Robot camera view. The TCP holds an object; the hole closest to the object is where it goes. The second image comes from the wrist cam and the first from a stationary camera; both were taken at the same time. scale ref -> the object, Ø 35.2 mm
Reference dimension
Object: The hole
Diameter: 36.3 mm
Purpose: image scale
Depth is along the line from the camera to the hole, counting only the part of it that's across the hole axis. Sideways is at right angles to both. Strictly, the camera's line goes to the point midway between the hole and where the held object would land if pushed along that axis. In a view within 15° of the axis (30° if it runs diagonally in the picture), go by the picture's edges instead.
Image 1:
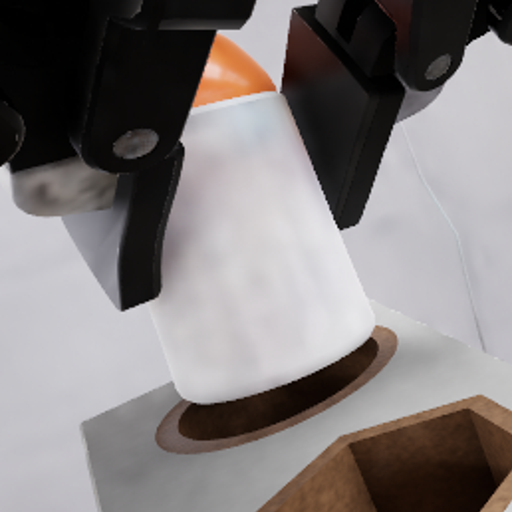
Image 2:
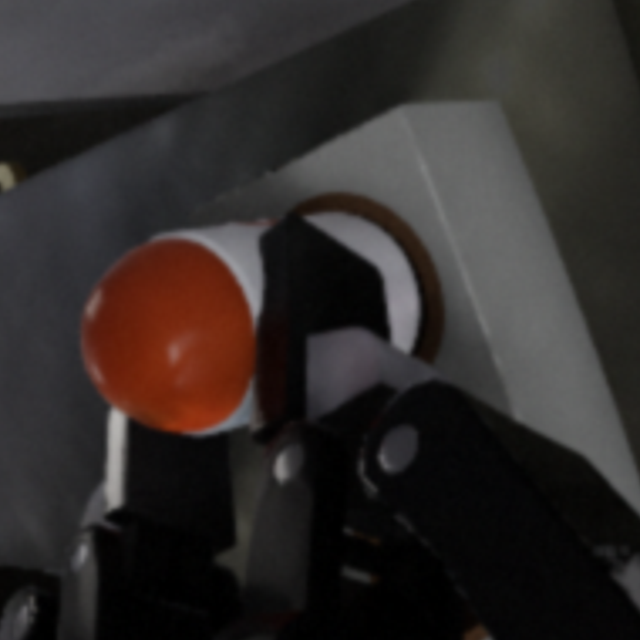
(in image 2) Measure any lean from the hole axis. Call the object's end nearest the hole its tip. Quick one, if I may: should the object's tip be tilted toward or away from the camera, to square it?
Toward
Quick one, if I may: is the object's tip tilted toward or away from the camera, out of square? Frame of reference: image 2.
Away
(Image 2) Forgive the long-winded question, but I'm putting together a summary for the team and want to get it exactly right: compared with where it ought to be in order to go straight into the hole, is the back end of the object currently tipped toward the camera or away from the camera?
Toward
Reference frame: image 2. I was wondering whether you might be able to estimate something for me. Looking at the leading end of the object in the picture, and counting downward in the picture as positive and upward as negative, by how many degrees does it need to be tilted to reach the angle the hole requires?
-5°
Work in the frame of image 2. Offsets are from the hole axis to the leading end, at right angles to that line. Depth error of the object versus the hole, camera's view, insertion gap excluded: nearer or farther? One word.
nearer
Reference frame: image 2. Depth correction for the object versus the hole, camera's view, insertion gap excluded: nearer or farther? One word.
farther
